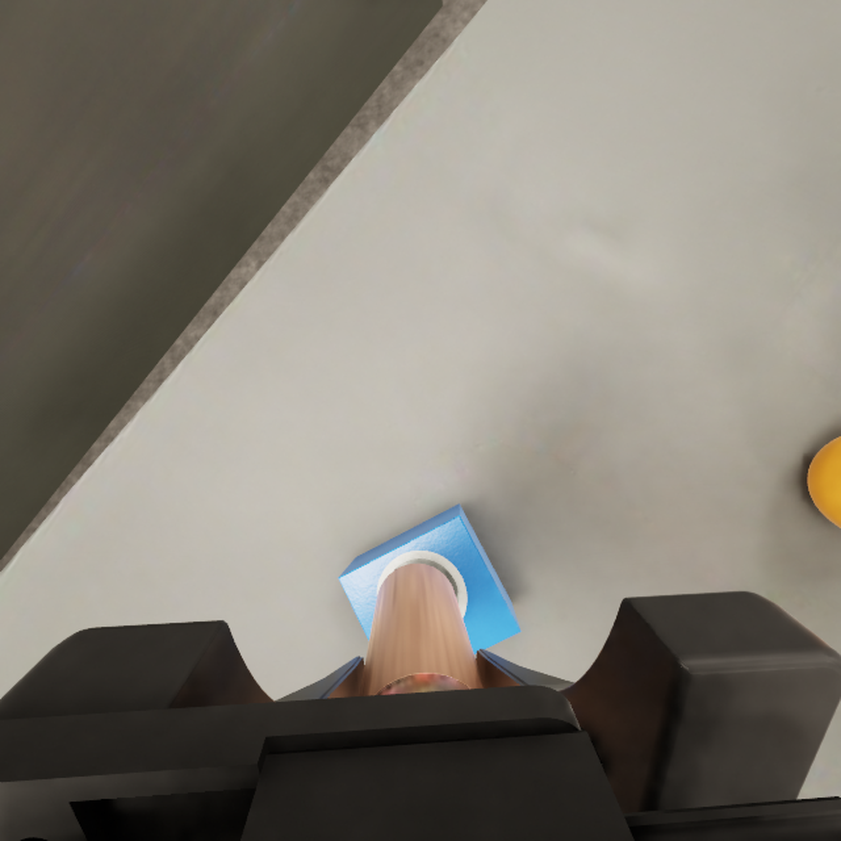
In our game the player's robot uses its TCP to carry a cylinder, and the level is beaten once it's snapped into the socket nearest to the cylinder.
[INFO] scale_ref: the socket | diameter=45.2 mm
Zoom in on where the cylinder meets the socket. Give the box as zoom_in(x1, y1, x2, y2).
zoom_in(300, 480, 510, 690)
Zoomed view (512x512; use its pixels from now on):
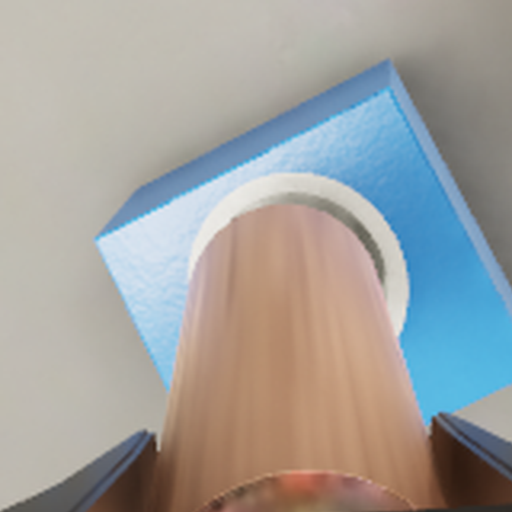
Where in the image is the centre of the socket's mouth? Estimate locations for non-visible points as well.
(296, 285)
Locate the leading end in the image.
(283, 301)
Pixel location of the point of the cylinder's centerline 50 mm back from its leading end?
(292, 433)
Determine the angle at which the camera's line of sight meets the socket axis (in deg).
23.6°
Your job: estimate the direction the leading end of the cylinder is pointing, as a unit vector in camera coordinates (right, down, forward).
[-0.04, 0.05, 1.00]
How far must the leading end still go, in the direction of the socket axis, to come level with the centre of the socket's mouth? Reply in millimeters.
18.3 mm
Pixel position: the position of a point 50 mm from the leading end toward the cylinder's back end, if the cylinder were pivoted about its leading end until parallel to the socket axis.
(251, 432)
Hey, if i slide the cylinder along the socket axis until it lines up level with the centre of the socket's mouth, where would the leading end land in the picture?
(292, 268)
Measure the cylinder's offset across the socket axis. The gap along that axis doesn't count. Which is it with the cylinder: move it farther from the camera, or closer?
Move it farther from the camera, 3.7 mm.
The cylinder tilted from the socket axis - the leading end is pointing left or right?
left
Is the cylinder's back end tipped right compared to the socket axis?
yes
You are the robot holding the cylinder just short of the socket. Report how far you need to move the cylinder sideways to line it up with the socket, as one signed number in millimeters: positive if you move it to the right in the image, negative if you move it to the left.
+2.0 mm
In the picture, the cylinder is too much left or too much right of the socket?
Too much left
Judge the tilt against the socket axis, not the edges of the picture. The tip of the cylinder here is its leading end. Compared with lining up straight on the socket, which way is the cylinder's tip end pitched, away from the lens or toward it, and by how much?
Away from the lens, 1.9°
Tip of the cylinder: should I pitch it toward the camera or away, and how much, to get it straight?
Toward, 1.9°
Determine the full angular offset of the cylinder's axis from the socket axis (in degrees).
8.1°
